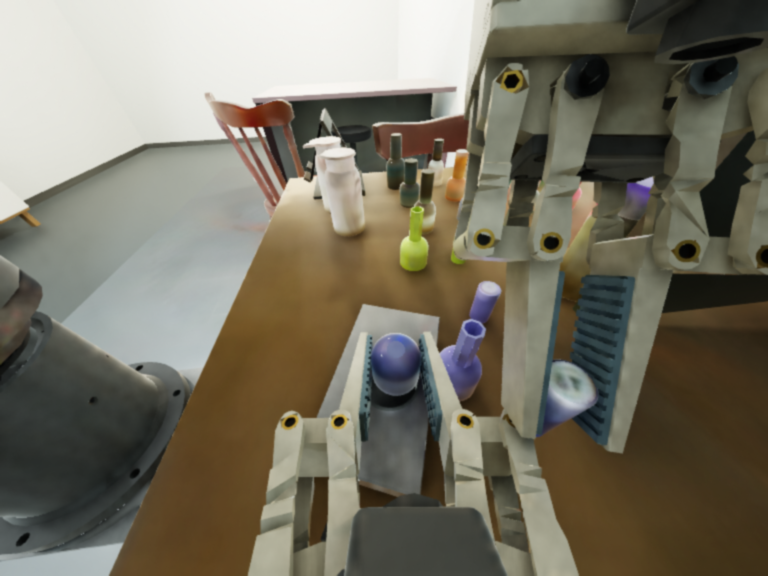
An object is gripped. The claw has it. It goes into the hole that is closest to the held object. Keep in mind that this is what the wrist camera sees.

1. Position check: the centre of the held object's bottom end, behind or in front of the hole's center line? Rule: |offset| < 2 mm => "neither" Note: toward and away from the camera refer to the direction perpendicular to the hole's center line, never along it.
Behind
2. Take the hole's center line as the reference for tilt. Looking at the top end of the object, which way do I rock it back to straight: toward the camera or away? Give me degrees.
Away from the camera, 4°
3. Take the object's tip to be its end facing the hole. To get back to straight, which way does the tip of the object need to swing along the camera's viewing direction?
Toward the camera
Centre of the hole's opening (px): [389, 378]
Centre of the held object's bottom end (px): [395, 372]
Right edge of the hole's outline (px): [417, 378]
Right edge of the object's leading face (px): [418, 372]
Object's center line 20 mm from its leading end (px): [395, 359]
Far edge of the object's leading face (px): [395, 351]
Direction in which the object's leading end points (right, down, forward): [0.03, 0.66, 0.75]
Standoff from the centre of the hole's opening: 0.001 m
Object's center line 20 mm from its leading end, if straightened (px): [395, 356]
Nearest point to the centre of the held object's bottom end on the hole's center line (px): [389, 377]
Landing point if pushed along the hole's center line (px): [395, 373]
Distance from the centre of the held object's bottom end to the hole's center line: 0.005 m
